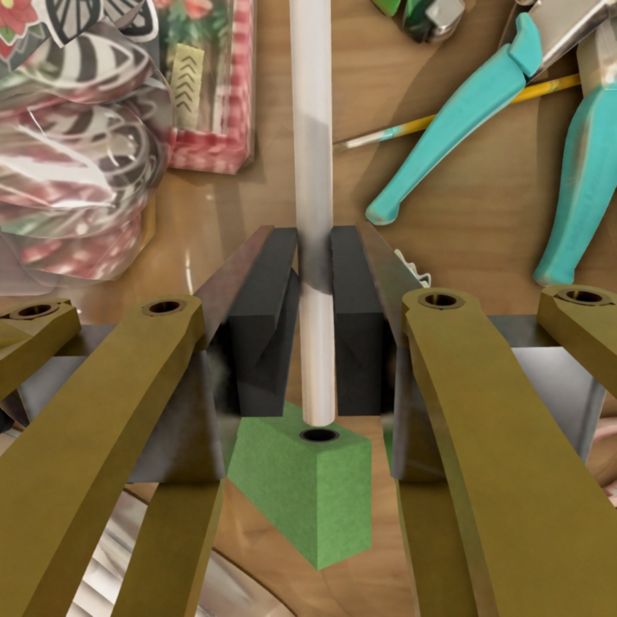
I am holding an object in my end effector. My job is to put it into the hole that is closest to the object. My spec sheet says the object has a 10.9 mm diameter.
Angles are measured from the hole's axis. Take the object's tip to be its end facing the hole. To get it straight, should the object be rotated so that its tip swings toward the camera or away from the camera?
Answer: Toward the camera
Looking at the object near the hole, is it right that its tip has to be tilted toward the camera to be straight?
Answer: Yes
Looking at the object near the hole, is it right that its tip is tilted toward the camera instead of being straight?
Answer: No
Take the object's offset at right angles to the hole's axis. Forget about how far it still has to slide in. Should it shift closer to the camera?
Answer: No
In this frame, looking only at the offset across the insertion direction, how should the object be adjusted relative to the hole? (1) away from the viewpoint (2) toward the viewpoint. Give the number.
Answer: 1
